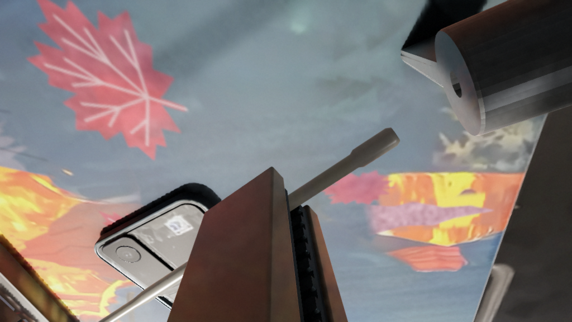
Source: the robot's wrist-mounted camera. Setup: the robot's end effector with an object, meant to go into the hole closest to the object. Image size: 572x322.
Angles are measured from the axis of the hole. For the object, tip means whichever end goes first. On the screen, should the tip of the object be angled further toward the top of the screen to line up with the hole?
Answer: No
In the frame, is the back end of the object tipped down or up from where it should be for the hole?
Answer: down
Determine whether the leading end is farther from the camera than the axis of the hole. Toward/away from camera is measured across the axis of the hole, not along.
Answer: Yes
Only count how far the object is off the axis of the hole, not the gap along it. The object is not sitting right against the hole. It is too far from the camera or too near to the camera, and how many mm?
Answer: Too far from the camera, by 5.7 mm.
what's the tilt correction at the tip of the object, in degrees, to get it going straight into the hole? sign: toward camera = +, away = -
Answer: +2°
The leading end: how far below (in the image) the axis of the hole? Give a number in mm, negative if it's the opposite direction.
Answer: 4.9
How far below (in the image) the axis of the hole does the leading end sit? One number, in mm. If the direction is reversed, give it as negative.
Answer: 4.9
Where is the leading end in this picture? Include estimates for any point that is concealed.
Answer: (395, 134)
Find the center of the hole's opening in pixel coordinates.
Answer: (455, 84)
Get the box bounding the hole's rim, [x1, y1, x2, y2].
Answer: [450, 71, 461, 97]
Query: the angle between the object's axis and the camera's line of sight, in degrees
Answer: 86
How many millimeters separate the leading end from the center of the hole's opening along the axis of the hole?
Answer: 12.2 mm
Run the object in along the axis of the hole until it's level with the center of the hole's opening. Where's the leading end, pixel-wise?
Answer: (457, 112)
